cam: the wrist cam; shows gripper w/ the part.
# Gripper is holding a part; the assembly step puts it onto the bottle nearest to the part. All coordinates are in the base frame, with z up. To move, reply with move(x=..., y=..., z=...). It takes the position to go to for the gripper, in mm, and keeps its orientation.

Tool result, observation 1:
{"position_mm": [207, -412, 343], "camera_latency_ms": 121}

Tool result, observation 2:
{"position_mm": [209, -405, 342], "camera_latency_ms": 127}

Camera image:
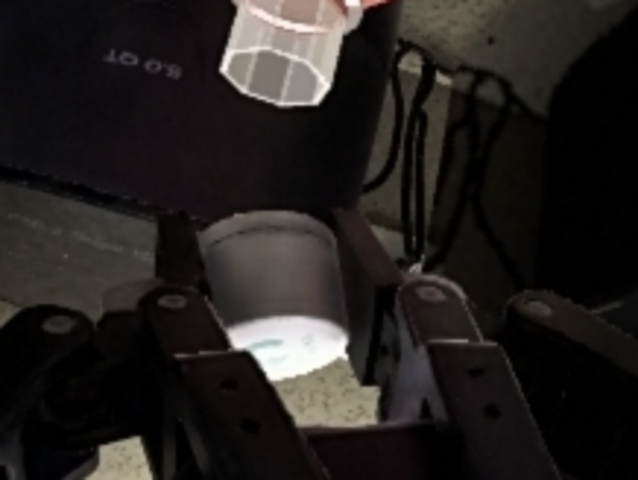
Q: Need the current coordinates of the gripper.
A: [209, -405, 342]
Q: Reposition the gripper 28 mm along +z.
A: move(x=209, y=-405, z=370)
